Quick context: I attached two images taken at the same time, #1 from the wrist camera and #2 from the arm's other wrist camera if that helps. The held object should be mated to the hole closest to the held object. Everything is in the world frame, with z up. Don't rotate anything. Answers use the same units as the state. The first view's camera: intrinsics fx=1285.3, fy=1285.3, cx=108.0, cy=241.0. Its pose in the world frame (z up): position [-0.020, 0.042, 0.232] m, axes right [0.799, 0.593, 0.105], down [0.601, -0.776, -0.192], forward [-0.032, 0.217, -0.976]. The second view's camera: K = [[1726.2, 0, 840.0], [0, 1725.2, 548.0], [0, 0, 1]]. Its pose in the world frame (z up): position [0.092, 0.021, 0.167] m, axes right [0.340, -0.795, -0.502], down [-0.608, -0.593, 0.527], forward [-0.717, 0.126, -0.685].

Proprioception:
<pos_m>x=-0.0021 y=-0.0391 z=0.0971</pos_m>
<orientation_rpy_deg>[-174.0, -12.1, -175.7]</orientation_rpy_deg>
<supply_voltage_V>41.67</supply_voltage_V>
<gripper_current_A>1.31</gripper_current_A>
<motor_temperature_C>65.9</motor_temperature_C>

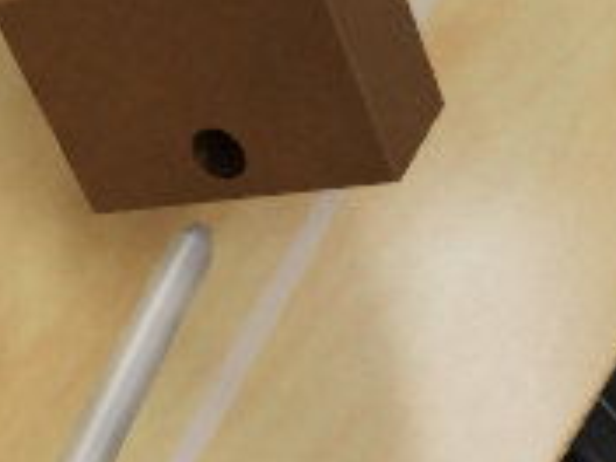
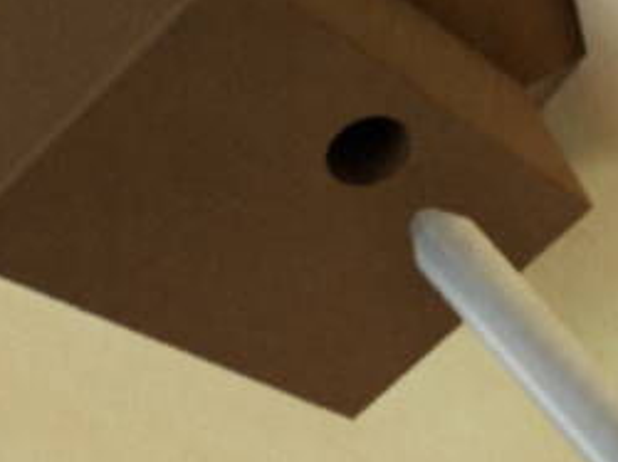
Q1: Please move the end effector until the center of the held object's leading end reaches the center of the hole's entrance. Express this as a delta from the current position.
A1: x=-0.0045 y=0.0126 z=-0.0074

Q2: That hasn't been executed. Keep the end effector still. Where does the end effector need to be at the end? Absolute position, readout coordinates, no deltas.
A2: x=-0.0021 y=-0.0391 z=0.0971
